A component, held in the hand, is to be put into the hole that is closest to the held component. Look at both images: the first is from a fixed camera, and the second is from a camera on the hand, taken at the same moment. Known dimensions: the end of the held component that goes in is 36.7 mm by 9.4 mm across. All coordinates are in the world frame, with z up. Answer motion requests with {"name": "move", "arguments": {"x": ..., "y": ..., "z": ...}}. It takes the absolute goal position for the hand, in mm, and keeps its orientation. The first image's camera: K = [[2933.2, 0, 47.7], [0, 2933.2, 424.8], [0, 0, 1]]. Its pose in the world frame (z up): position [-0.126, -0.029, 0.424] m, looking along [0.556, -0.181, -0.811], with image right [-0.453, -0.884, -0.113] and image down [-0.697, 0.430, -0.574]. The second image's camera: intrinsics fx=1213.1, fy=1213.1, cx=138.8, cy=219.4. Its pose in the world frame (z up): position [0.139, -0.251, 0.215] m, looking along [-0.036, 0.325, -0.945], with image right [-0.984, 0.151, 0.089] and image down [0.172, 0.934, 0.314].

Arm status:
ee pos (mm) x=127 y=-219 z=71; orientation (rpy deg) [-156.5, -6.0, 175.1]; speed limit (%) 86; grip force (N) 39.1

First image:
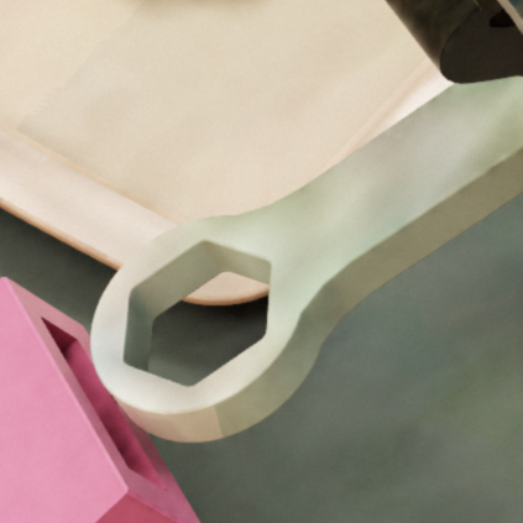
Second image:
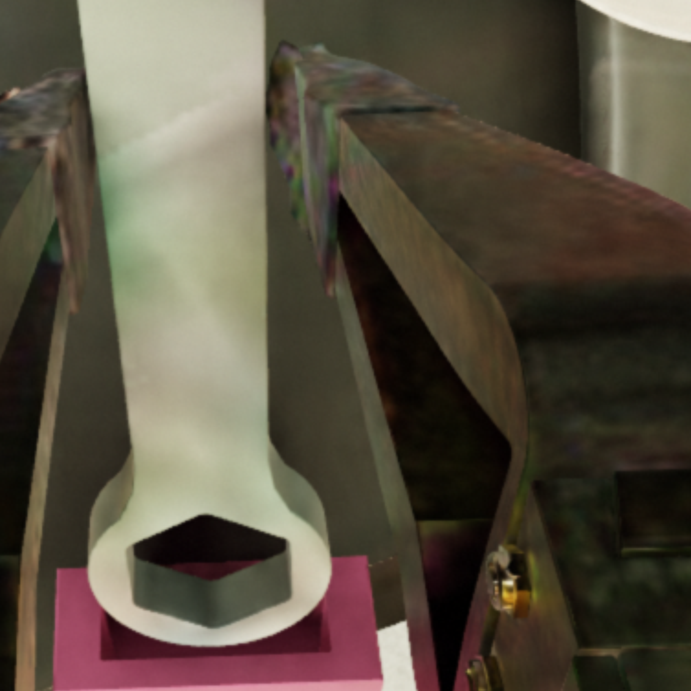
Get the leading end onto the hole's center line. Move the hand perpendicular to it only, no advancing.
{"name": "move", "arguments": {"x": 127, "y": -219, "z": 71}}
